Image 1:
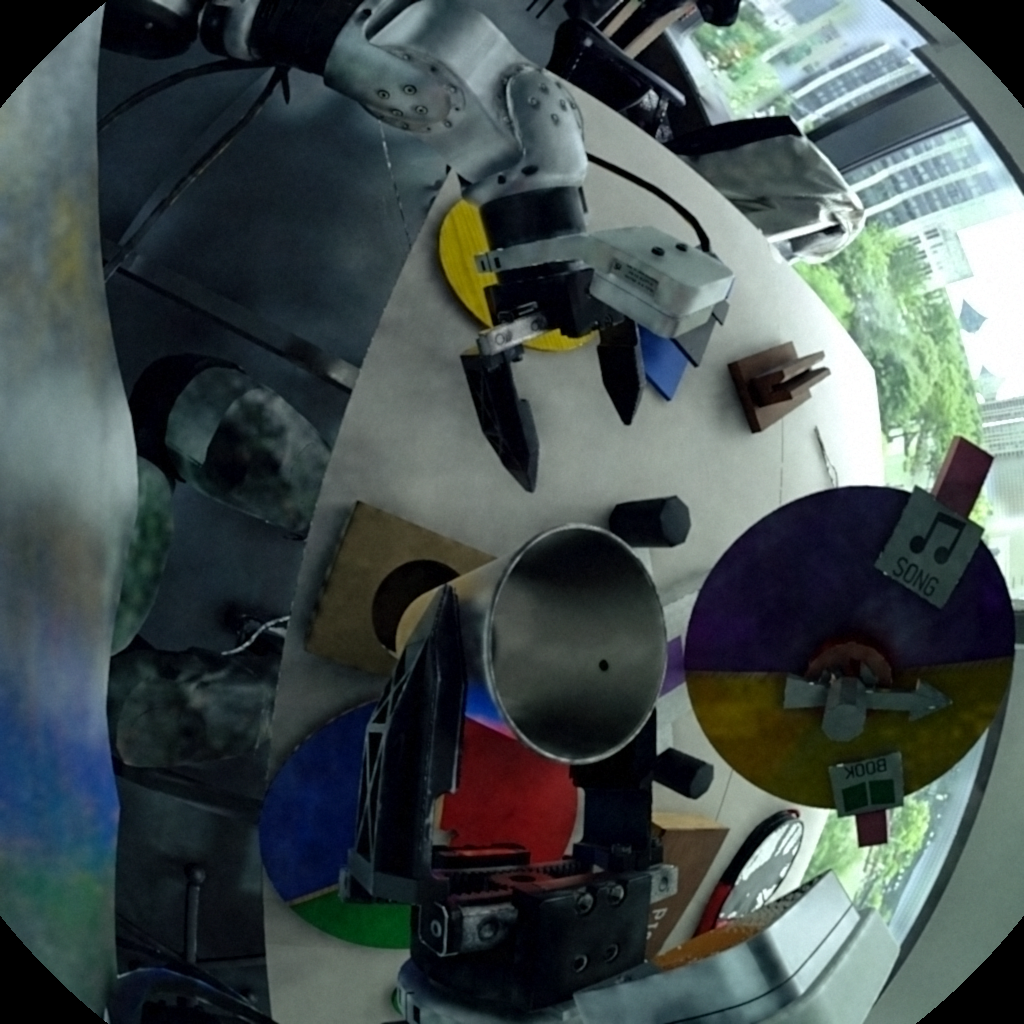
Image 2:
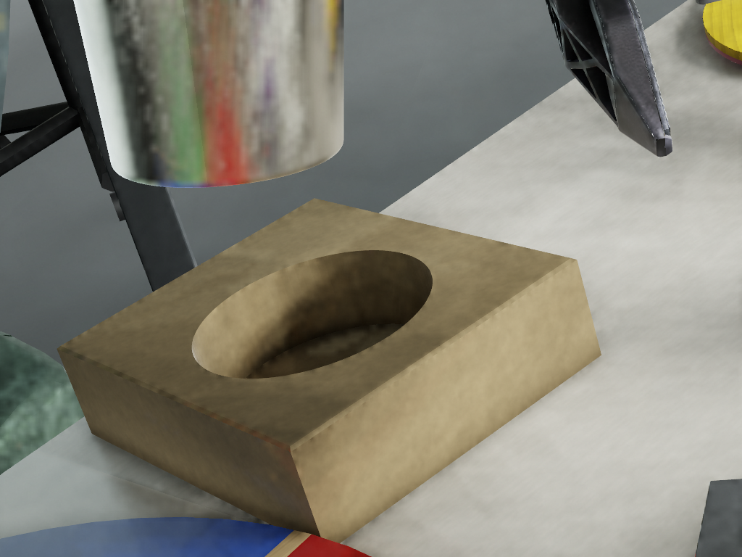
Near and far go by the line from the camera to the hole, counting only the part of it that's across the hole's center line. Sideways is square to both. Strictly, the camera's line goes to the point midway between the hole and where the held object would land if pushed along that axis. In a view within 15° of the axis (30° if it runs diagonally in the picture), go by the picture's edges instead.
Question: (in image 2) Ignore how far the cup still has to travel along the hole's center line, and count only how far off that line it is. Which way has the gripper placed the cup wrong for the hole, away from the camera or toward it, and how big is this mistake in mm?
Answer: Toward the camera, 4 mm.
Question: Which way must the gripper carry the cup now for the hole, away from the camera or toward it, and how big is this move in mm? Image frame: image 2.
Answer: Away from the camera, 4 mm.
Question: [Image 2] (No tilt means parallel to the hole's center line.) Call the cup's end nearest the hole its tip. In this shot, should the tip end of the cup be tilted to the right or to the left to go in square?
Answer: It should be tilted to the right.
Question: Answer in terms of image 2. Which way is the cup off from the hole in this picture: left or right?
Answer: left
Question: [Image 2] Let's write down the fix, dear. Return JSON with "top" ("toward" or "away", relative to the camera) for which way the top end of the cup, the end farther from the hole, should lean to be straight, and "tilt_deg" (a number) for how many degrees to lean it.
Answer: {"top": "toward", "tilt_deg": 4}
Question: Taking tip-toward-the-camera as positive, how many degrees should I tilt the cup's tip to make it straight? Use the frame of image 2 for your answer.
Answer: -4 degrees
